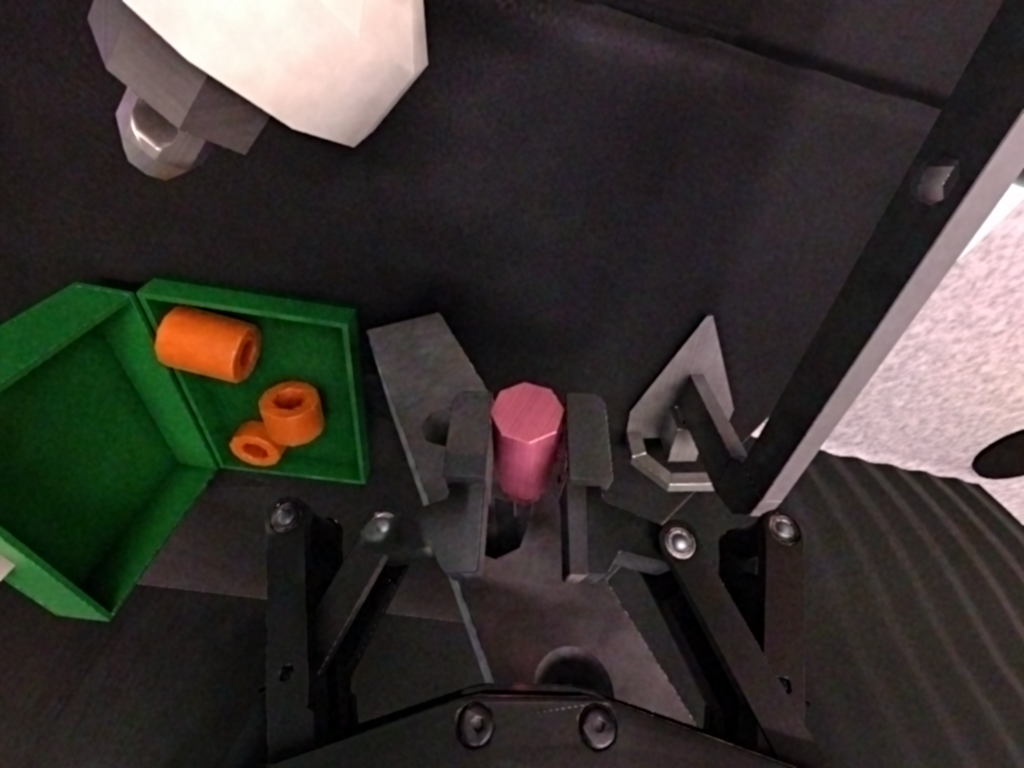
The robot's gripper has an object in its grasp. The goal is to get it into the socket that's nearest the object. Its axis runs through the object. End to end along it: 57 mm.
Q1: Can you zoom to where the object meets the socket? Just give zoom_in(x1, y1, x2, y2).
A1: zoom_in(400, 370, 660, 630)
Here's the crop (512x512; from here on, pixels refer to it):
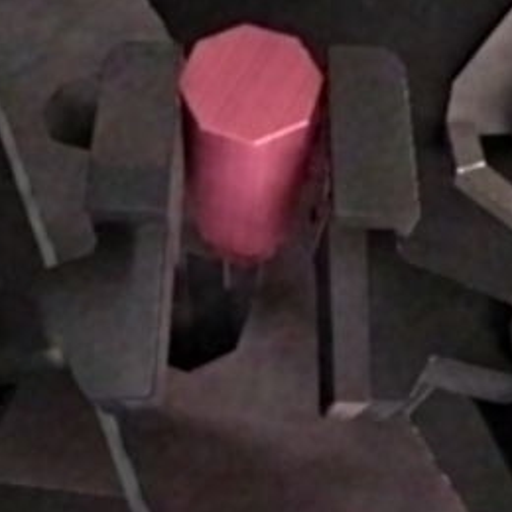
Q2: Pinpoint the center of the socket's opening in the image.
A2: [186, 308]
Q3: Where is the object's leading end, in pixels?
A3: [242, 294]
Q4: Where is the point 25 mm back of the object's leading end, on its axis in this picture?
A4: [245, 221]
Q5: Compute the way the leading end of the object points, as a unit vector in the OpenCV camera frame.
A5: [0.01, 0.63, 0.78]
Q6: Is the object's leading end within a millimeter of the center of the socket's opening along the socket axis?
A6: yes
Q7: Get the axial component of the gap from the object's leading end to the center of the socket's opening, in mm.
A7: 0.7
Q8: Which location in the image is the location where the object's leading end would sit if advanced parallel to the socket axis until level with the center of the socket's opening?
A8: [242, 296]
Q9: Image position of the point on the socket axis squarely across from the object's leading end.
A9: [186, 305]
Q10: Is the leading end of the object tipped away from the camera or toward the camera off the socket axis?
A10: away
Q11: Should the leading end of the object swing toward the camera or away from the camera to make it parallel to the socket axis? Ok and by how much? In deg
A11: 9° toward
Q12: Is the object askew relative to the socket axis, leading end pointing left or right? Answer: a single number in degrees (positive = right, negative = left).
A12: 0
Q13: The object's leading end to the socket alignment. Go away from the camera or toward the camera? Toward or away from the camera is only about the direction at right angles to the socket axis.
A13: toward
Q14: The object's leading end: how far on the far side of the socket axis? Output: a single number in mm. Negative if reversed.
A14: 1.5
